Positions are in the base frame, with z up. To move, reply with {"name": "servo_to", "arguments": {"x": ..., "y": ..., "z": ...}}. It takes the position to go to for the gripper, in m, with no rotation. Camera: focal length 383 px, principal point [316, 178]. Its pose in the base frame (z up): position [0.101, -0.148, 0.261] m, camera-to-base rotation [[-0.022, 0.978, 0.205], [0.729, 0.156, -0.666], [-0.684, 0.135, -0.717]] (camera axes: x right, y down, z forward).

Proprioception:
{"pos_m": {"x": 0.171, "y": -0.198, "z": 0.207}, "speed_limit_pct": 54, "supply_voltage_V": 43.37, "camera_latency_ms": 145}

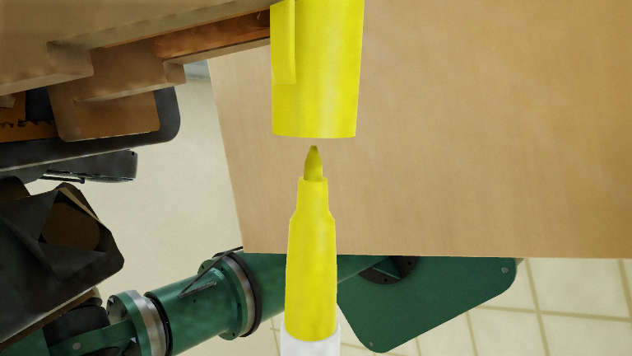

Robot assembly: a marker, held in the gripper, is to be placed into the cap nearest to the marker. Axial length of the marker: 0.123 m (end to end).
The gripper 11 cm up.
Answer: {"name": "servo_to", "arguments": {"x": 0.171, "y": -0.198, "z": 0.317}}

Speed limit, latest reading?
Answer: 54%
